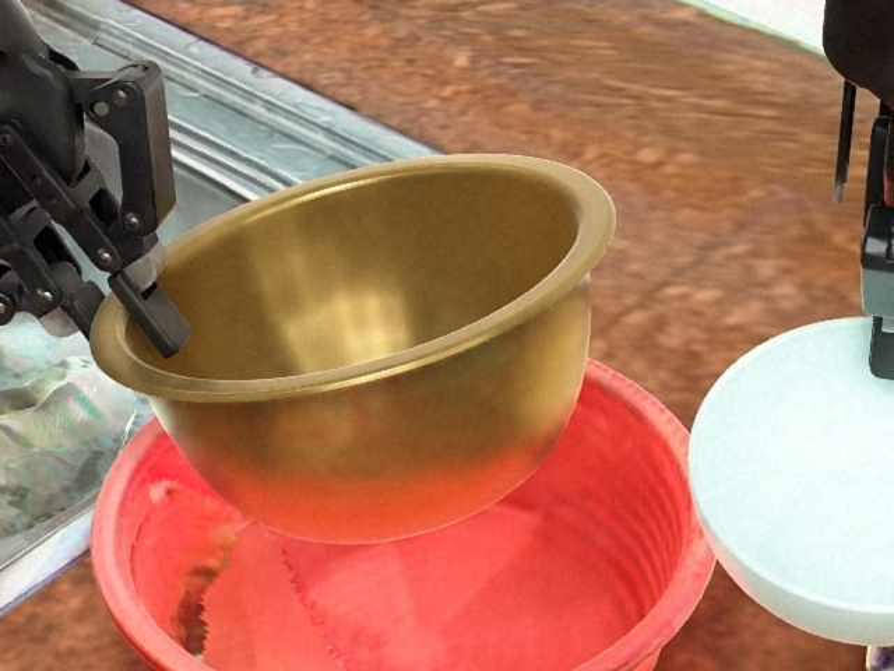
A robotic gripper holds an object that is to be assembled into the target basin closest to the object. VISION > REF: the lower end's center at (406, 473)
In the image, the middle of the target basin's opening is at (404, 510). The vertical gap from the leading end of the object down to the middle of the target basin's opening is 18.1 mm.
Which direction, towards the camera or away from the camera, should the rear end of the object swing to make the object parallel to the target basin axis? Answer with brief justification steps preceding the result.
If it were straight, the object would be seen about 51° from end-on
It's seen about 64° from end-on
Its rear end leans 64 - 51 = 13° away from the camera, so its lower end points towards the camera
So: Towards
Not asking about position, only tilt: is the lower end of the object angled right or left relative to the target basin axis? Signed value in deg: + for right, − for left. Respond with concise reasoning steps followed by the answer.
Lower end at (406, 473)
50 mm back along its center line: (374, 355)
If it were straight, that would be at (400, 367)
The difference has a component of 26.2 px left
At about 2.72 px/mm, that's 26.2 / 2.72 = 9.6 mm
Its rear end leans asin(9.6 / 50) = 11° that way, so its lower end points right
So: 11
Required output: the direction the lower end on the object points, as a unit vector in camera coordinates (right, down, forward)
[0.23, 0.89, 0.40]
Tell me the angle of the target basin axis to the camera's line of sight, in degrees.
50
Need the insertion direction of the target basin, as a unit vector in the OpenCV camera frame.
[0.03, 0.80, 0.60]
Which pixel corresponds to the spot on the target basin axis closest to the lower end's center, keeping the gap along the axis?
(402, 473)
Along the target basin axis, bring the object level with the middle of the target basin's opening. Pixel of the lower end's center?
(408, 511)
